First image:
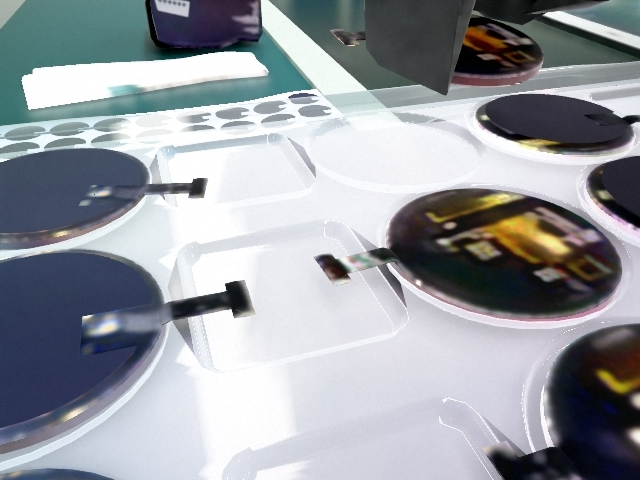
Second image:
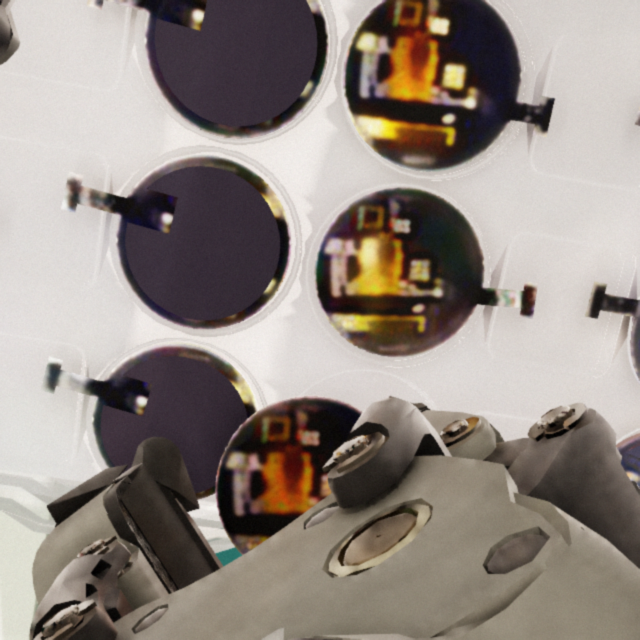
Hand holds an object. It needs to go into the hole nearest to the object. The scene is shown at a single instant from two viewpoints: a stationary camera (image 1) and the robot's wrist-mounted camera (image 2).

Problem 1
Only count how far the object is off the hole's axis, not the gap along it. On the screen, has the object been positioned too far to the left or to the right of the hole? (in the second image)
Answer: It has been positioned too far to the left.
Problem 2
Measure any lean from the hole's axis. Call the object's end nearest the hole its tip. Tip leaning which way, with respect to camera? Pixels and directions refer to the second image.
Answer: Away from the camera.
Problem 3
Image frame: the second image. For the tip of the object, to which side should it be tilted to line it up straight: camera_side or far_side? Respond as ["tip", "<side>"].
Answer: ["tip", "camera_side"]
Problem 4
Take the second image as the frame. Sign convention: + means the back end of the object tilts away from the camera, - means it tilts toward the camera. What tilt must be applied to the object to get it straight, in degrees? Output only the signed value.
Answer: +9
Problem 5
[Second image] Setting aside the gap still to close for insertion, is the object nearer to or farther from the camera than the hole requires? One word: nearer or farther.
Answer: nearer
